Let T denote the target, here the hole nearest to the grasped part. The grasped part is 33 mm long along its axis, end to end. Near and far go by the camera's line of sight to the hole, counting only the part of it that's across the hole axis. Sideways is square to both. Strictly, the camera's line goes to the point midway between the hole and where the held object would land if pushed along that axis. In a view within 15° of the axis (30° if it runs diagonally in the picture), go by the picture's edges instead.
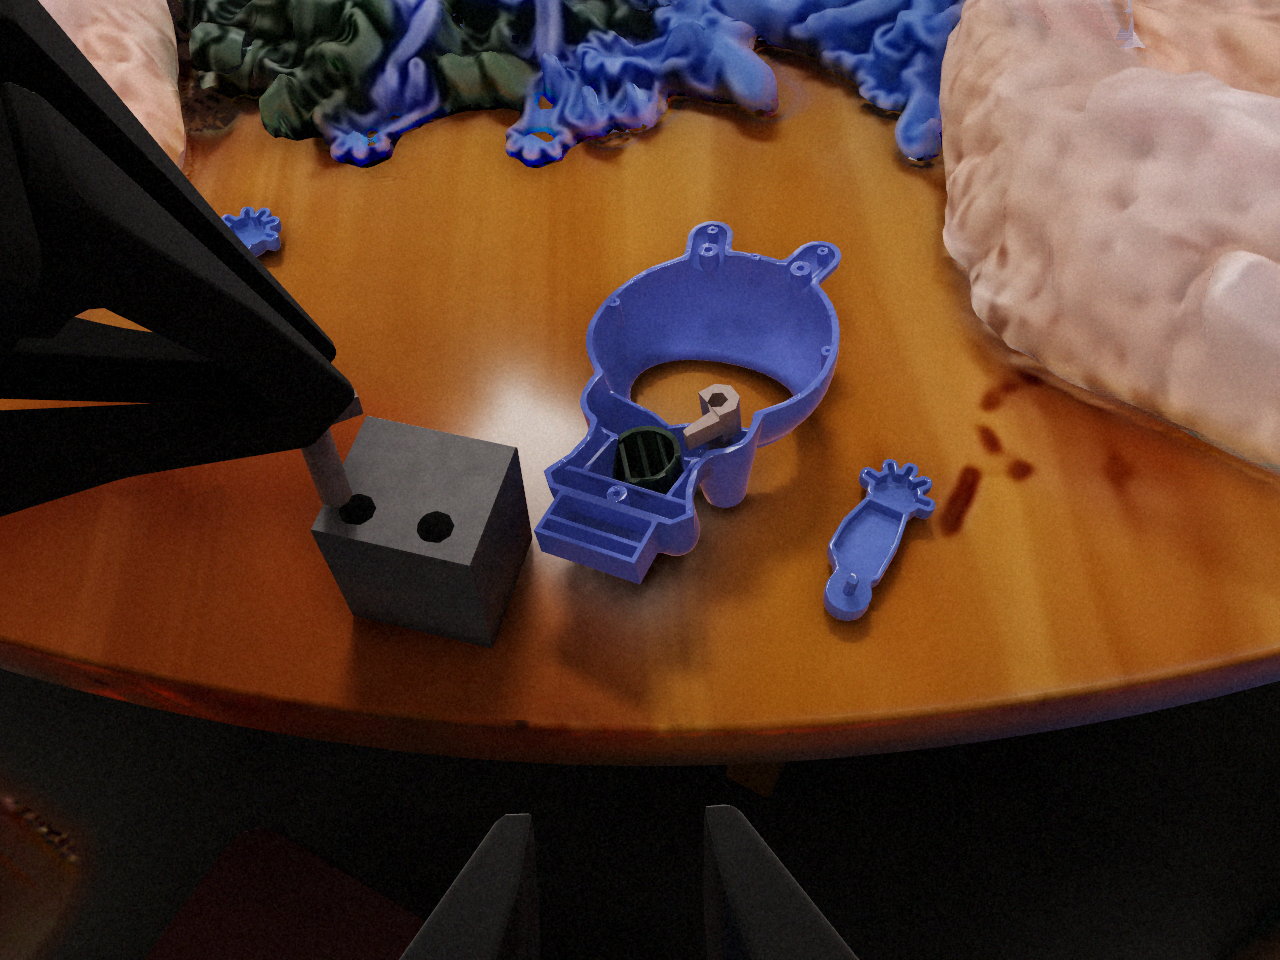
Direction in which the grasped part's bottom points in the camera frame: [-0.02, 0.57, 0.82]
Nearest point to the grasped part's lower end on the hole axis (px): (353, 500)
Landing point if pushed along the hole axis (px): (340, 504)

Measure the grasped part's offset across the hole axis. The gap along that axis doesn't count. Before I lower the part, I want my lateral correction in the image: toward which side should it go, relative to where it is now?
The right.
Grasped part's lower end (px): (336, 495)

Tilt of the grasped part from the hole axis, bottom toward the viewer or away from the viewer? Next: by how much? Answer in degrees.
1° toward

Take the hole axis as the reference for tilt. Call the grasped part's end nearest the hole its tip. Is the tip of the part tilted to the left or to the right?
The tip is tilted to the left.
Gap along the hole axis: 3.4 mm
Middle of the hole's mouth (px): (357, 509)

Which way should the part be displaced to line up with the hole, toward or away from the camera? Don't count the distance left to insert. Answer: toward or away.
toward
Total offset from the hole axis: 4.0 mm
